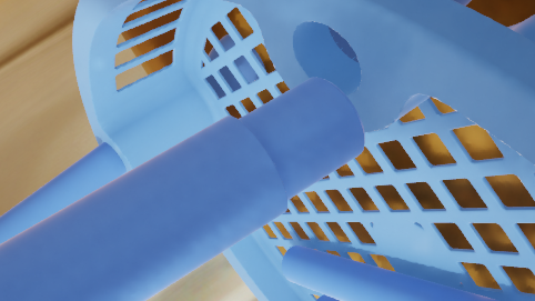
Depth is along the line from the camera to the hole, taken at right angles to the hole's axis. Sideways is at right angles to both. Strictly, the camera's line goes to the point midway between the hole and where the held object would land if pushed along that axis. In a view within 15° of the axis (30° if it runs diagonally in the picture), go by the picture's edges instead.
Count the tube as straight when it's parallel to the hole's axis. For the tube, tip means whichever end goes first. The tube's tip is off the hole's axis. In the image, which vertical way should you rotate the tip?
Up
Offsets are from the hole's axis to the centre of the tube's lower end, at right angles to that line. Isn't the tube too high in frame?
No
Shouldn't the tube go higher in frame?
Yes
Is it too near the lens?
Yes
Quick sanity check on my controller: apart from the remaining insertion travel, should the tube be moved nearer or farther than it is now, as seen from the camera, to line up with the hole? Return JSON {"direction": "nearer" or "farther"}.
{"direction": "farther"}
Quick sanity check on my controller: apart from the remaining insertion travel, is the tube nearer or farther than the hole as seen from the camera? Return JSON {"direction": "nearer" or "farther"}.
{"direction": "nearer"}
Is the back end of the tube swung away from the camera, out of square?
Yes
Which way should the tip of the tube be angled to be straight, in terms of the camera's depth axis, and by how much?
Away from the camera, 7°
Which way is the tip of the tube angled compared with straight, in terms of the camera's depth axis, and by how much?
Toward the camera, 7°
